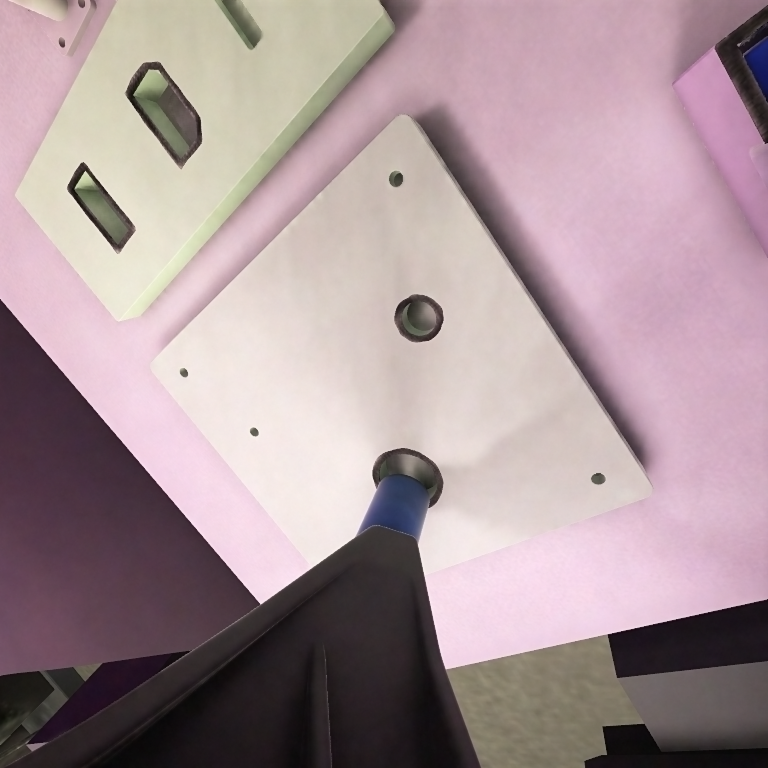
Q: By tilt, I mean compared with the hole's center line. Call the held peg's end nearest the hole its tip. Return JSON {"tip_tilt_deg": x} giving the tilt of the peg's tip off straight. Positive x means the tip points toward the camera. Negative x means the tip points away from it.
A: {"tip_tilt_deg": 5}

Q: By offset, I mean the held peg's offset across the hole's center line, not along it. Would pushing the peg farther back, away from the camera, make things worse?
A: Yes
